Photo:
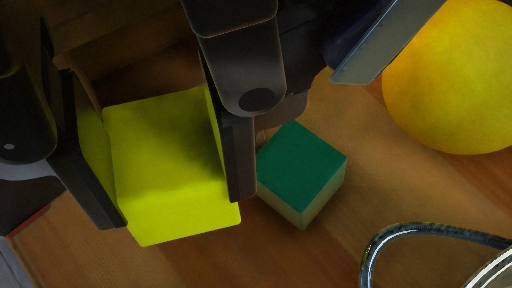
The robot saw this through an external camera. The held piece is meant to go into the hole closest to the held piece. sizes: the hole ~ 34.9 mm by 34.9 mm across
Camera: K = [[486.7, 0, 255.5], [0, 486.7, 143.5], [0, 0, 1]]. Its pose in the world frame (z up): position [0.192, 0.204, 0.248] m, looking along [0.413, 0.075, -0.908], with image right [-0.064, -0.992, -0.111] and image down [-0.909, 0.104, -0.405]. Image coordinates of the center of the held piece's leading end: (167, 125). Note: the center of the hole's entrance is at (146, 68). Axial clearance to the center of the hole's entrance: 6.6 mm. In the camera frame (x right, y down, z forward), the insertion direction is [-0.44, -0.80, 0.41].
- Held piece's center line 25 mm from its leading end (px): (180, 202)
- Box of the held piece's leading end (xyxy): [100, 82, 222, 161]
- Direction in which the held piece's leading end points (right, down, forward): [-0.23, -0.83, 0.51]
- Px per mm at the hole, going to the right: 3.9
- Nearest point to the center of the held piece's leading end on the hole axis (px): (154, 87)
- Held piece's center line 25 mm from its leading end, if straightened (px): (201, 198)
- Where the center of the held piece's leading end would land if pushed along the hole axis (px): (159, 107)

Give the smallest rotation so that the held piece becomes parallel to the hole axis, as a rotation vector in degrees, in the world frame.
[2, -6, 12]

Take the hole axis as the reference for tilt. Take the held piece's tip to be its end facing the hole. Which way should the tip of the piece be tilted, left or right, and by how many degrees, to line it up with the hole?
Left, 12 degrees

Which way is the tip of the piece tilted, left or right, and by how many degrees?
Right, 12 degrees

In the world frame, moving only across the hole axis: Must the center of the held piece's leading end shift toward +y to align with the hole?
No

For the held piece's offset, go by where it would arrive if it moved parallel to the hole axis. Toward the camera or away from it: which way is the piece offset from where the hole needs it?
Away

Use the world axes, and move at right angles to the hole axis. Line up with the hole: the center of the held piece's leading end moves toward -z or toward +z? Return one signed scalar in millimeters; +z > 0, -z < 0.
+19

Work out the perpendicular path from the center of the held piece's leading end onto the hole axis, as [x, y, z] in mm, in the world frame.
[0.9, -2.2, 19.2]

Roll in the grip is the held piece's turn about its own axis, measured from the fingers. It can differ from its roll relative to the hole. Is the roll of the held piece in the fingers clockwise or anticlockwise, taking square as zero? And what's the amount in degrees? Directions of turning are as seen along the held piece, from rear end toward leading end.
Anticlockwise, 1°

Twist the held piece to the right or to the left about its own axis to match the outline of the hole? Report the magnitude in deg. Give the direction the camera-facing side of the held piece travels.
Left, 5°

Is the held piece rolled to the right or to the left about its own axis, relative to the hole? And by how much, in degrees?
Right, 5°

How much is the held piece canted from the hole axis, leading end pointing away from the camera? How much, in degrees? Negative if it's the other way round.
+6

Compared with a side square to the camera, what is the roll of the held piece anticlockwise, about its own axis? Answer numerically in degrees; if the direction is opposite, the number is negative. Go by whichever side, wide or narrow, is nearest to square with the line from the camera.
+6
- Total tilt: 13°
